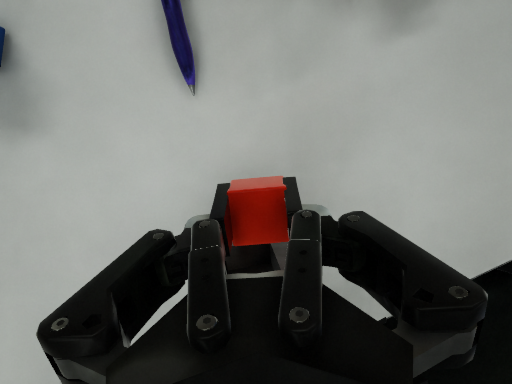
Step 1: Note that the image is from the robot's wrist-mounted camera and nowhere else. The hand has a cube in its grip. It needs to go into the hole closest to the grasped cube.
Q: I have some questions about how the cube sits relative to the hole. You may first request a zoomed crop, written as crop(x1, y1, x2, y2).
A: crop(170, 110, 400, 340)
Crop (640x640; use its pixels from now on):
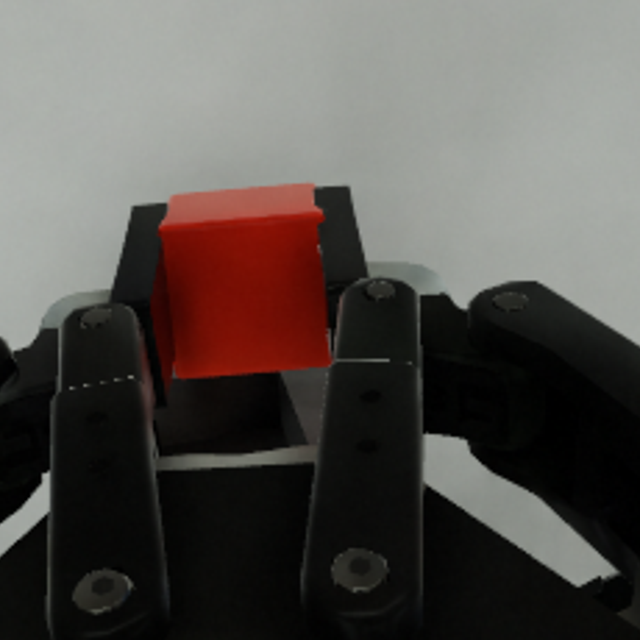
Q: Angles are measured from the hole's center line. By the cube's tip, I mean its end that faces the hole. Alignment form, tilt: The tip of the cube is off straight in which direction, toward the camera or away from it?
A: The tip is off straight by 10° toward the camera.
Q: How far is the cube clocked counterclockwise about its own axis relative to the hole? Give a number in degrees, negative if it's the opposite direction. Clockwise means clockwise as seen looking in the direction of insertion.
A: -10
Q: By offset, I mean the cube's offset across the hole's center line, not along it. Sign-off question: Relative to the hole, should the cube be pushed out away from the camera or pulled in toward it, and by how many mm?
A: Out away from the camera, 8 mm
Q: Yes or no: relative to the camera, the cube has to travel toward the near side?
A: No
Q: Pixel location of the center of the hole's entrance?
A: [207, 415]
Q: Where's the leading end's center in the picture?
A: [256, 348]
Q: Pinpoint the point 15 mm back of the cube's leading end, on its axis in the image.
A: [248, 274]
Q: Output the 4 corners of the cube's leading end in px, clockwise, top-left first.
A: [185, 330], [327, 318], [338, 368], [173, 382]
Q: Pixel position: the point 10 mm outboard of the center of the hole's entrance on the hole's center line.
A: [202, 375]
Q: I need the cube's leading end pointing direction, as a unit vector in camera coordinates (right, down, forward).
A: [0.10, 0.97, 0.22]
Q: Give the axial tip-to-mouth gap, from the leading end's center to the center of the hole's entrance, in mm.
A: 19
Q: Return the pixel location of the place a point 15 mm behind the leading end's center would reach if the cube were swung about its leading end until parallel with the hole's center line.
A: [248, 279]
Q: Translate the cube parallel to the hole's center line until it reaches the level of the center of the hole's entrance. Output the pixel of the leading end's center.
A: [264, 429]
